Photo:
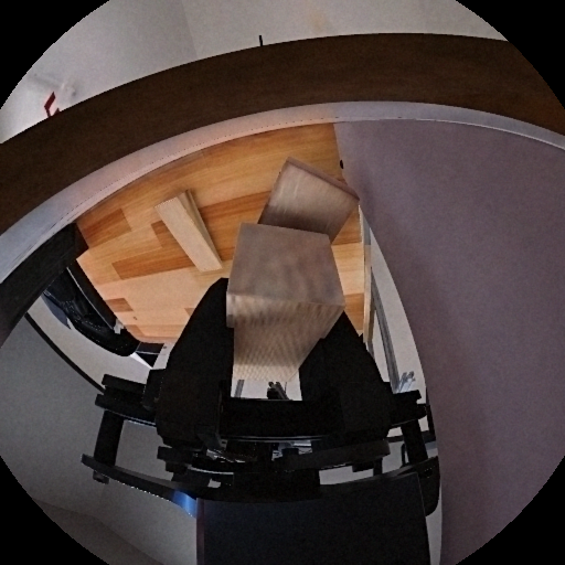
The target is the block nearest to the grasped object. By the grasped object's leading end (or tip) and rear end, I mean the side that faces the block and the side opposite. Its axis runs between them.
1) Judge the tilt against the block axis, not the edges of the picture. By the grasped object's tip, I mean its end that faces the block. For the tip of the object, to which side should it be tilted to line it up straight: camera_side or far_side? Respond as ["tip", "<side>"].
["tip", "far_side"]
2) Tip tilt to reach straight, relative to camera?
7° away from the camera.
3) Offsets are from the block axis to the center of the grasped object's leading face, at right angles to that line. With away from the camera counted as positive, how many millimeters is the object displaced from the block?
1.6 mm
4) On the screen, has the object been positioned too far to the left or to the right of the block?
It has been positioned too far to the right.
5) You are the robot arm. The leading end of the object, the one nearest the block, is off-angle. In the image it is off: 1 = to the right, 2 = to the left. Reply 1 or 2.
2
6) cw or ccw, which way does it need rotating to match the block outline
cw
